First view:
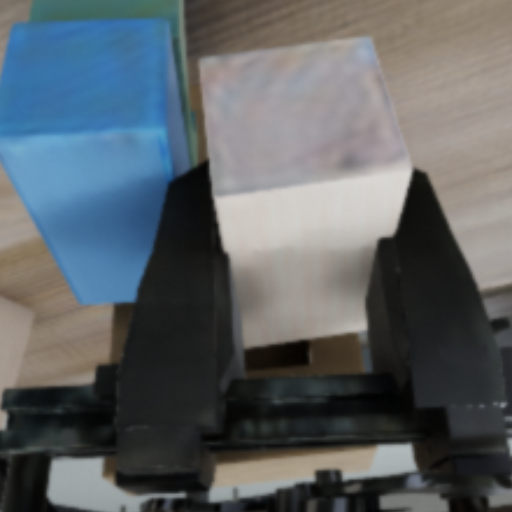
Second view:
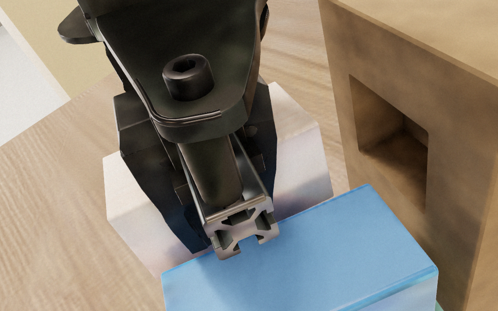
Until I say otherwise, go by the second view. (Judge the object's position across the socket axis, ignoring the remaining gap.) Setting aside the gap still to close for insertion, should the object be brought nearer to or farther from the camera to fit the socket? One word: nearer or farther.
nearer
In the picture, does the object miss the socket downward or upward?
It misses upward in the picture.
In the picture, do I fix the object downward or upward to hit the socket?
Fix it downward in the picture.
